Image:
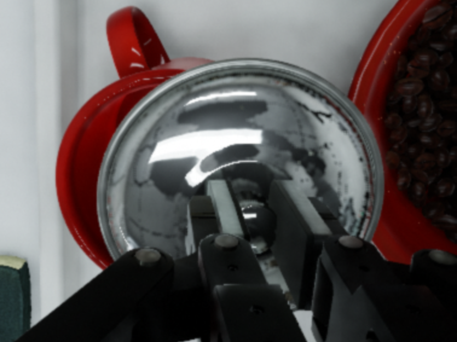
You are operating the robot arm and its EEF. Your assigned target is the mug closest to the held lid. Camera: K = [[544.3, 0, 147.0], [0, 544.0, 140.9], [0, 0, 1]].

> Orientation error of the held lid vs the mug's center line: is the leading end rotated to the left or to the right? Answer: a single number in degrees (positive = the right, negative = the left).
-11

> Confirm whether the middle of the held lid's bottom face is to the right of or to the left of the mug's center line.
Right

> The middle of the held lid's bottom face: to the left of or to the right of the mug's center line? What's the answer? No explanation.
Right

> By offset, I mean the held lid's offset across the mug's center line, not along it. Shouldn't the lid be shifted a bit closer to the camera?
No

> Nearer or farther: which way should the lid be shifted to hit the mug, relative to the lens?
Farther
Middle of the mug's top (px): (170, 189)
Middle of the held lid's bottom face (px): (238, 199)
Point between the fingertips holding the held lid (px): (246, 210)
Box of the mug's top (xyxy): [54, 71, 295, 297]
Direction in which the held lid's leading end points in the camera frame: [-0.02, -0.30, 0.96]
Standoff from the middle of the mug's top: 17.1 mm
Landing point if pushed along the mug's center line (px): (239, 181)
